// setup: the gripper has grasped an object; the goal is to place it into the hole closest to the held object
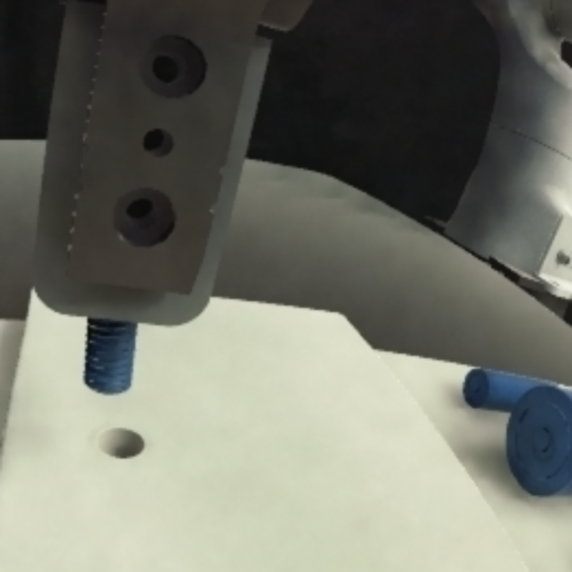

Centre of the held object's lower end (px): (107, 383)
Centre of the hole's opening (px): (120, 442)
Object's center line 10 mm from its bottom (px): (112, 328)
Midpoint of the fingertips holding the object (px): (120, 237)
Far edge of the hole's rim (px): (121, 427)
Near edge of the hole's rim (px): (119, 457)
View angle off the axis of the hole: 51°
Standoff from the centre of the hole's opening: 17.7 mm
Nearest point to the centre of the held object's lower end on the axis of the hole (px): (130, 363)
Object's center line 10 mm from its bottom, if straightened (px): (112, 328)
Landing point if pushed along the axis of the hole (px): (99, 464)
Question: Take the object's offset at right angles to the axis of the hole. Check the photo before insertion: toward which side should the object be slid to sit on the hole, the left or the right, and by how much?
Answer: The right, 3.5 mm
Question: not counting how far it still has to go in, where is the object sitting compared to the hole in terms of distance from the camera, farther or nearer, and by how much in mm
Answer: nearer, 7.0 mm
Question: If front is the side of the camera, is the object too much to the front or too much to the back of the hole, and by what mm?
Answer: Too much to the front, 7.0 mm.
